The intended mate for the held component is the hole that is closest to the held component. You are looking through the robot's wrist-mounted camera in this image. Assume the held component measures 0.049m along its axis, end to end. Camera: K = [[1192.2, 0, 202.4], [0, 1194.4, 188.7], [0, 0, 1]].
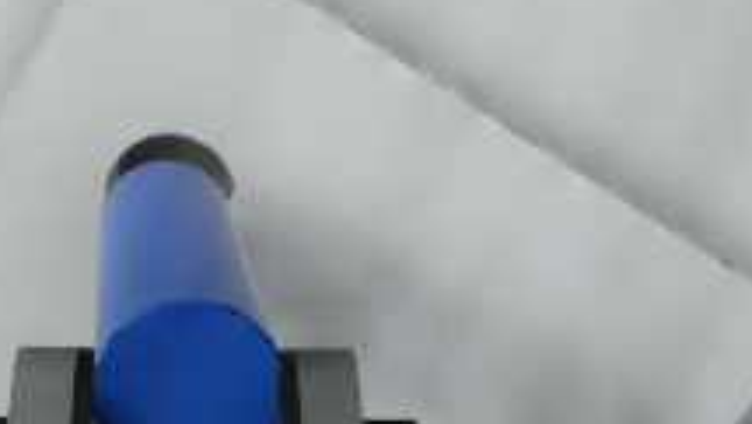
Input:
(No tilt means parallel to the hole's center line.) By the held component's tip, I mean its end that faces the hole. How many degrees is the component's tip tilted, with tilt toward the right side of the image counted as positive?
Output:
-6.4°
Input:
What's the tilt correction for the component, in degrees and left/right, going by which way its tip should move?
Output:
6.4° right
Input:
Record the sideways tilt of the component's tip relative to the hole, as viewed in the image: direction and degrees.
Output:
Left, 6.4°
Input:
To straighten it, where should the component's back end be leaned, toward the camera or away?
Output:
It should be leaned away from the camera.
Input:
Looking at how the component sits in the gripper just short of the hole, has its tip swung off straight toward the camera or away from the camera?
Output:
Its tip has swung 1.8° away from the camera.
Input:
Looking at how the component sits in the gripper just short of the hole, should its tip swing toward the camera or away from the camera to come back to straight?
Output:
Its tip should swing 1.8° toward the camera.
